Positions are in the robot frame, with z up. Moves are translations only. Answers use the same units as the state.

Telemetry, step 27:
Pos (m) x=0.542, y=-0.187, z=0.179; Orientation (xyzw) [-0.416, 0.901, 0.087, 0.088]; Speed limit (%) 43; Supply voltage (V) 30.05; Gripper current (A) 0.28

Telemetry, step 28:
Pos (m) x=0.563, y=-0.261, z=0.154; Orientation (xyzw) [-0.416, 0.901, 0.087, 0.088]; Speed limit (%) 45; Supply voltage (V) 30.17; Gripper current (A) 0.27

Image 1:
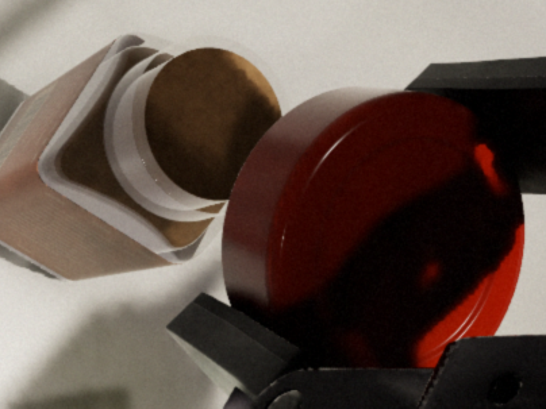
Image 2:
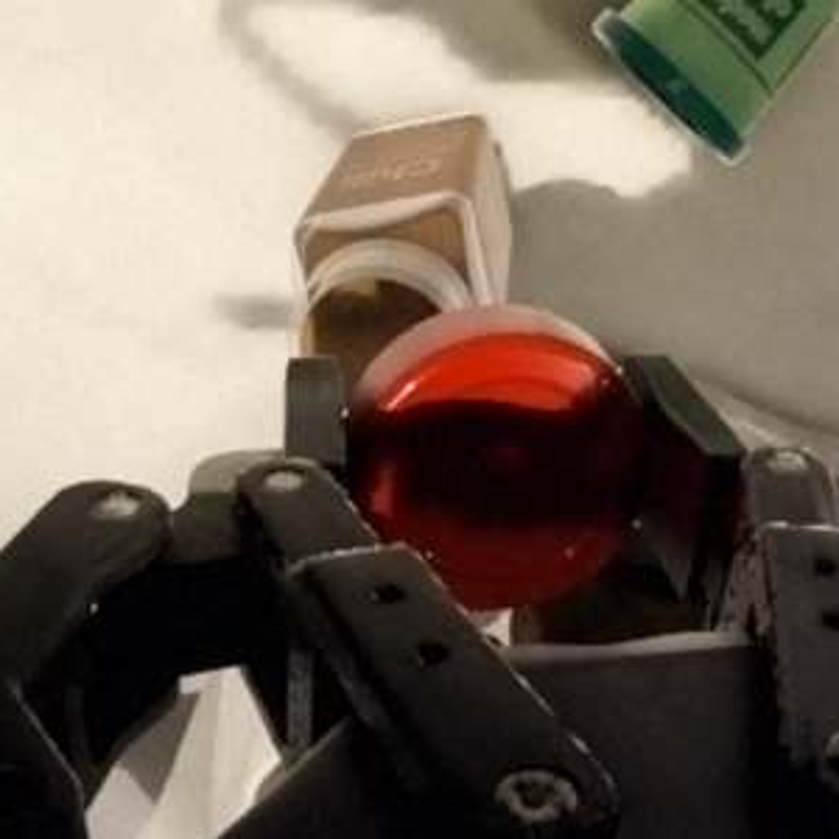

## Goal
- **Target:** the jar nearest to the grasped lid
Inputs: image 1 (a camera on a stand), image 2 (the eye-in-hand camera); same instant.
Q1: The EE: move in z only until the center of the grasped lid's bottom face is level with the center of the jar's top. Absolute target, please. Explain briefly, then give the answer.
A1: Now at x=0.563, y=-0.261, z=0.154
Move by x=0.000, y=0.000, z=-0.056
x: 0.563 + 0.000 = 0.563
y: -0.261 + 0.000 = -0.261
z: 0.154 - 0.056 = 0.098
Final answer: x=0.563, y=-0.261, z=0.098

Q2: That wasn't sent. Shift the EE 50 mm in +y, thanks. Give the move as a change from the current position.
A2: x=0.000, y=0.050, z=0.000
